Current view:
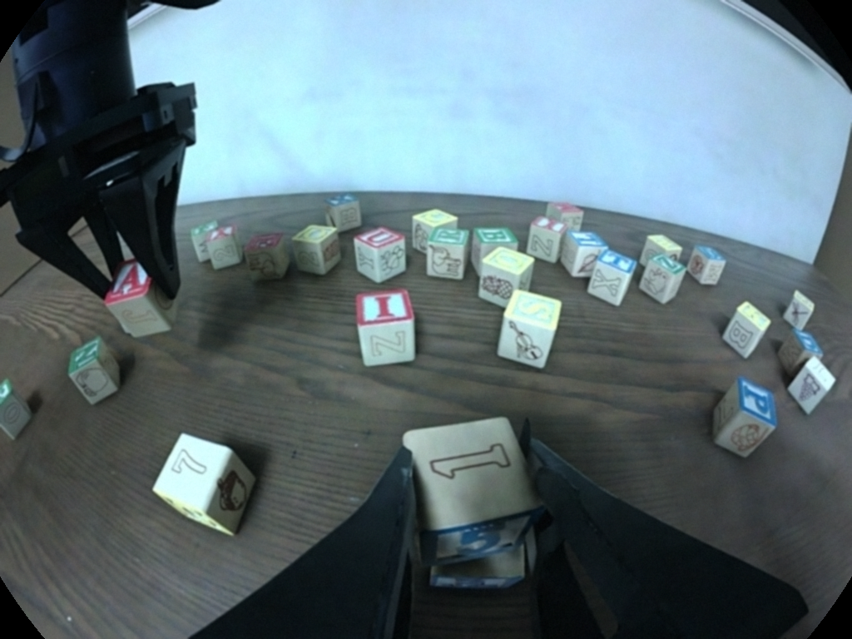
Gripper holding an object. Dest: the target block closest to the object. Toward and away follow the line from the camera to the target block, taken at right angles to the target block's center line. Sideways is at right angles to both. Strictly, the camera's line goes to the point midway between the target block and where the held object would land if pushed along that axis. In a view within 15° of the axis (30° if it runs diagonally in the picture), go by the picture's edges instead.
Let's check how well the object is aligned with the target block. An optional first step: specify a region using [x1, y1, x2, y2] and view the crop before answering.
[350, 369, 620, 639]
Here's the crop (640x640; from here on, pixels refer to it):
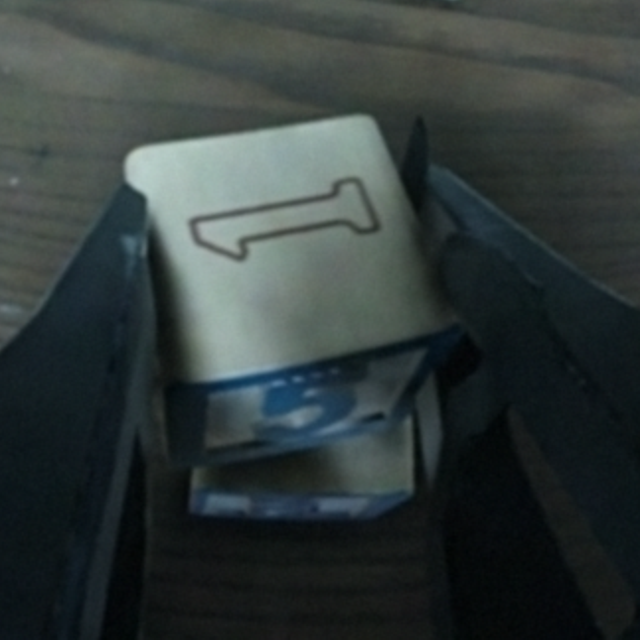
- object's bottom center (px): (264, 351)
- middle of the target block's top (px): (309, 392)
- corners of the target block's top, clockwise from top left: (213, 291), (406, 297), (413, 494), (196, 491)
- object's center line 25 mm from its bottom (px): (282, 258)
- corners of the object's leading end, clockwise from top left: (137, 275), (340, 242), (404, 425), (171, 473)
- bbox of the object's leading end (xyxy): [137, 242, 404, 473]
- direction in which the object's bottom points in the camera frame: [0.00, 0.84, 0.54]
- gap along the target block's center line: 6.4 mm
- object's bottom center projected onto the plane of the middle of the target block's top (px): (260, 365)
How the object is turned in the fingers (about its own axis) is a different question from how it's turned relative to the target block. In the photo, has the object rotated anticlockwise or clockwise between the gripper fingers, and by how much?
It has rotated 10° anticlockwise between the fingers.
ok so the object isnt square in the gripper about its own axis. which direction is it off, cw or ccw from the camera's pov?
ccw
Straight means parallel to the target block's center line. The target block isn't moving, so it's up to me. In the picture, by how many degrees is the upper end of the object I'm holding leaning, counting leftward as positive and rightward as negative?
3°
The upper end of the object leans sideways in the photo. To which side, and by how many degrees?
Left, 3°
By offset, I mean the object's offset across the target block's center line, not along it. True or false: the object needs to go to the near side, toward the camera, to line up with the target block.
True
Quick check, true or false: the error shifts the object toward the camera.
False
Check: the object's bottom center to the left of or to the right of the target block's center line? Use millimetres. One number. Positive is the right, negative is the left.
-7.9
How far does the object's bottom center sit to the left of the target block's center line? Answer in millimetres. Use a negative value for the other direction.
7.9
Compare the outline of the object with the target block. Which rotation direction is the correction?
Clockwise
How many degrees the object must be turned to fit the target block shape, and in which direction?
15° clockwise
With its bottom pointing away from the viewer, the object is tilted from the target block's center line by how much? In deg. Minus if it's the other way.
-6
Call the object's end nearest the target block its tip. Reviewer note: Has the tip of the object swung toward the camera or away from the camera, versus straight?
The tip has swung 6° toward the camera.
